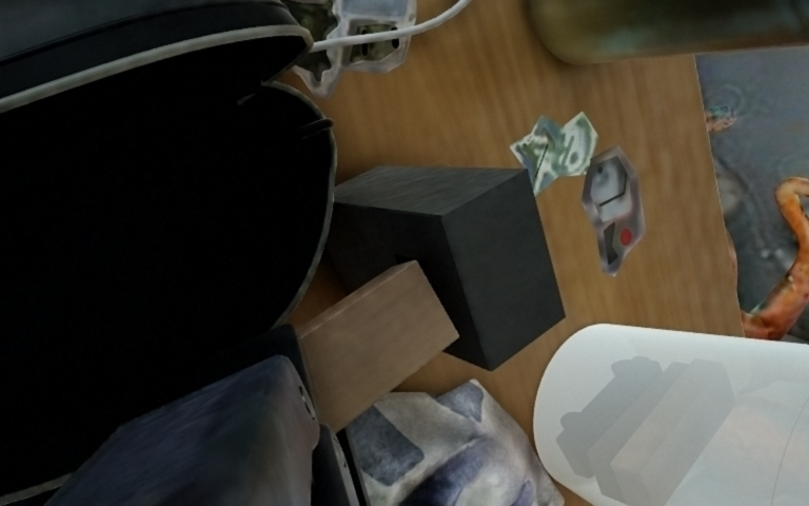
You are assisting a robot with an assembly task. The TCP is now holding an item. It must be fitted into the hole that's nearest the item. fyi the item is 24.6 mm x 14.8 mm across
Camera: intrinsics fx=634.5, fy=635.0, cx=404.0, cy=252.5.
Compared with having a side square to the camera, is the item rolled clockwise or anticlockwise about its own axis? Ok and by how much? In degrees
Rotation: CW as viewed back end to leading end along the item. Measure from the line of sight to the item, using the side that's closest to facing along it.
clockwise, 13 degrees
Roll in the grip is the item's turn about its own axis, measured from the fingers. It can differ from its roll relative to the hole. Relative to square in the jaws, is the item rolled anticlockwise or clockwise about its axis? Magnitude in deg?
anticlockwise, 27 degrees
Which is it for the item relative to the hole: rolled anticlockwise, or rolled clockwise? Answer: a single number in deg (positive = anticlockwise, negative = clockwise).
+16
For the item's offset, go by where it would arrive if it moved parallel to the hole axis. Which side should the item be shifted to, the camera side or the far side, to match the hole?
The far side, 14 mm.
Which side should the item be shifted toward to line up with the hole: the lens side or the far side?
the far side
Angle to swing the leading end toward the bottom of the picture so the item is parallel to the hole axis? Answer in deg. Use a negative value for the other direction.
+3
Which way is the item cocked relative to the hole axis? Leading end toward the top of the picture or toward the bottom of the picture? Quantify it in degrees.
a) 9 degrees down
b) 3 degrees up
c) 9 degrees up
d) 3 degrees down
b
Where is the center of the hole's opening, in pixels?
(423, 297)
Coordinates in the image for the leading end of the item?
(425, 300)
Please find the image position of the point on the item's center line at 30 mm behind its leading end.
(341, 360)
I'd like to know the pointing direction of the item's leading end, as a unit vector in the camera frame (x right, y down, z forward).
[0.74, -0.48, 0.47]
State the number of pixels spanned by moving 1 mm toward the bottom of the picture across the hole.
3.3
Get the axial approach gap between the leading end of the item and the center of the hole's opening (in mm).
7 mm
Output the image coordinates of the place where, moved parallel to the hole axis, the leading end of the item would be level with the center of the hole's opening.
(444, 288)
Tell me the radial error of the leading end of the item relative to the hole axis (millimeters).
14 mm
